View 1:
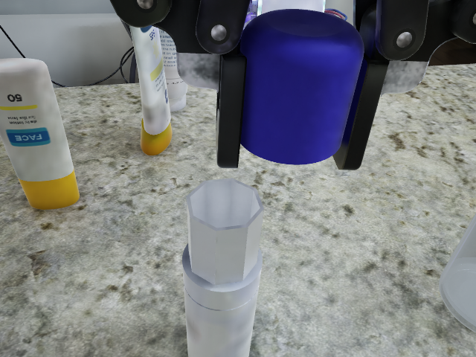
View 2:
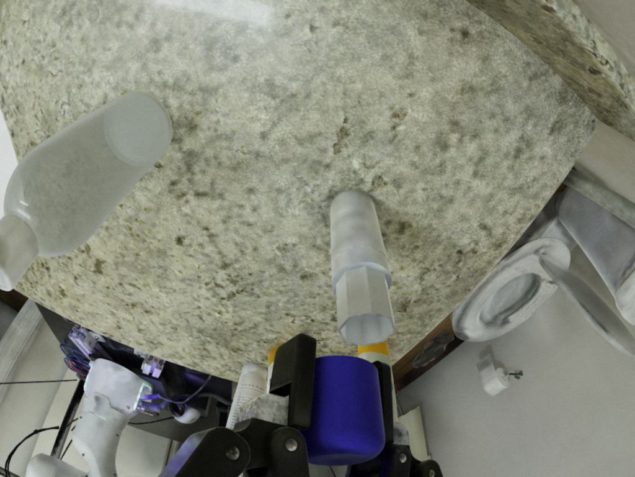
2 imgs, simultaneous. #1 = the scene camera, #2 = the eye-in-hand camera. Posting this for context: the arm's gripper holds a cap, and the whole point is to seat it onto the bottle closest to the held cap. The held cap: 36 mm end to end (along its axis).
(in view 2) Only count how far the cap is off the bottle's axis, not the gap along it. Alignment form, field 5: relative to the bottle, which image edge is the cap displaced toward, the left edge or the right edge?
Left edge
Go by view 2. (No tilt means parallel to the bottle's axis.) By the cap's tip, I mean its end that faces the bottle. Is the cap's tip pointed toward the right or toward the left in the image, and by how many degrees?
Toward the left, 2°
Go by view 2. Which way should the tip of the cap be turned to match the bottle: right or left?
Right
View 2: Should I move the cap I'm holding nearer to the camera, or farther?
I should move it farther.
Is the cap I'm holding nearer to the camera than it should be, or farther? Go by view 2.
It's nearer than it should be.
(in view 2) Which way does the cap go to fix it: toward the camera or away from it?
Away from the camera, 12.6 mm.
